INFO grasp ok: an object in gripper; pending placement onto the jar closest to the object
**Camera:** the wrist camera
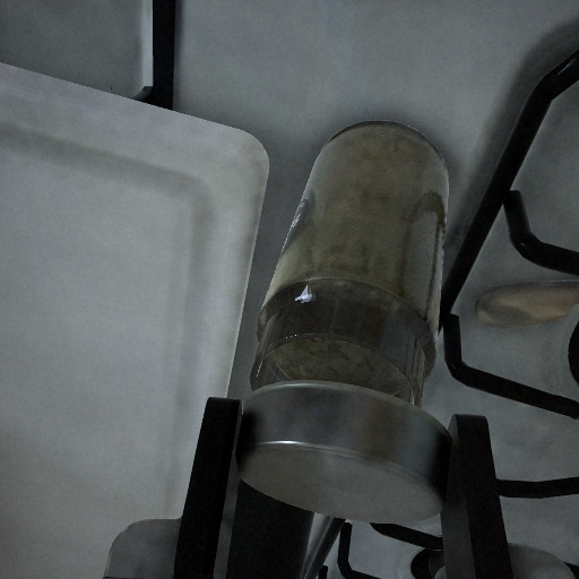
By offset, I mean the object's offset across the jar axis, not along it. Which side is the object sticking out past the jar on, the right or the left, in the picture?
right

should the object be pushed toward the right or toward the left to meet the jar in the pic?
toward the left

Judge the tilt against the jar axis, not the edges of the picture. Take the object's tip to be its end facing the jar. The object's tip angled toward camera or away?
toward

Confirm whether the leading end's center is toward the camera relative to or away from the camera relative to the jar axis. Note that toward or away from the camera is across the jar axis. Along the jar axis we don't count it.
away

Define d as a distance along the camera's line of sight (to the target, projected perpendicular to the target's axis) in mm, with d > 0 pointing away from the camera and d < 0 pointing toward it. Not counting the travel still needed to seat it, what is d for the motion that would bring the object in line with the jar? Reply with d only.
-2.8

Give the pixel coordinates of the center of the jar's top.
x=333, y=395

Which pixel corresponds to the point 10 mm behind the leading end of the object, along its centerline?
x=337, y=472

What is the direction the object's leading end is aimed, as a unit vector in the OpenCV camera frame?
[0.21, -0.82, 0.53]

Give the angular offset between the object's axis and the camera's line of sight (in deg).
68°

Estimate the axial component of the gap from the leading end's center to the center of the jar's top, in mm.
5.6 mm

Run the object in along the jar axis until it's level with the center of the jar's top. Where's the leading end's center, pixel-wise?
x=349, y=407

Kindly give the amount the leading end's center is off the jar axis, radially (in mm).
5.0 mm
